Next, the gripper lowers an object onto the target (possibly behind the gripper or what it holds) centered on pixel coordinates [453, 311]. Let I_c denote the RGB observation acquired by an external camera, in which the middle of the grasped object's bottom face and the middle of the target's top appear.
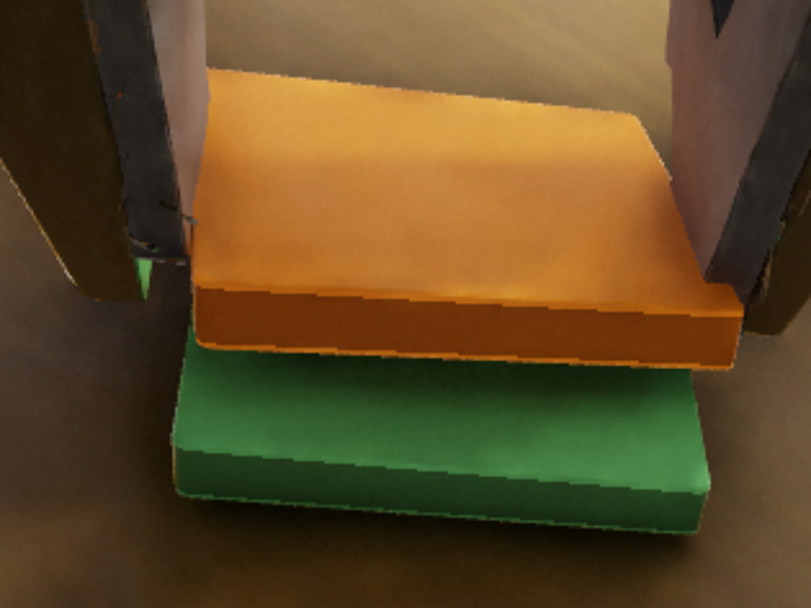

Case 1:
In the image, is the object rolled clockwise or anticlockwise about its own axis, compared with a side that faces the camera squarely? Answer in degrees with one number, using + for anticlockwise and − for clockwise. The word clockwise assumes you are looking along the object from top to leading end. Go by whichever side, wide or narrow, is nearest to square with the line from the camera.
9
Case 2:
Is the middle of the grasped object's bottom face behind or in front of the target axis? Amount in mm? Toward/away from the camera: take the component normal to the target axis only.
behind, 2.7 mm
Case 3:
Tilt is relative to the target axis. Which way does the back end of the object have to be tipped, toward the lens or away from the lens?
Toward the lens
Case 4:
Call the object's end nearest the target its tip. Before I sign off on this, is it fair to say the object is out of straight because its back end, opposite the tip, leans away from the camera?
Yes
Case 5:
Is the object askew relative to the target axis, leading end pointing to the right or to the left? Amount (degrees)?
right, 1 degree
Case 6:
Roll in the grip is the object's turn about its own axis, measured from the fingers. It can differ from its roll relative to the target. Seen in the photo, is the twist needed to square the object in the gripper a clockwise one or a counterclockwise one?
It's a clockwise twist.
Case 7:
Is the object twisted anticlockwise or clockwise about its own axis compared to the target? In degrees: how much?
anticlockwise, 6 degrees
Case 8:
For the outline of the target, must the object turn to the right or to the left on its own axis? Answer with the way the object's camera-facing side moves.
left
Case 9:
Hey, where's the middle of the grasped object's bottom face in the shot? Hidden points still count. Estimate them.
(448, 243)
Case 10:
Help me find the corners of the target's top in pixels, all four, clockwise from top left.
(215, 147), (665, 212), (715, 491), (167, 444)
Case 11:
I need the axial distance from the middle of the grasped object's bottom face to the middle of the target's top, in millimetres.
2.3 mm
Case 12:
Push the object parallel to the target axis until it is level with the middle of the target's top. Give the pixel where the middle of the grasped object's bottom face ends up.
(445, 279)
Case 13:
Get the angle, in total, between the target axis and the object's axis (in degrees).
8 degrees
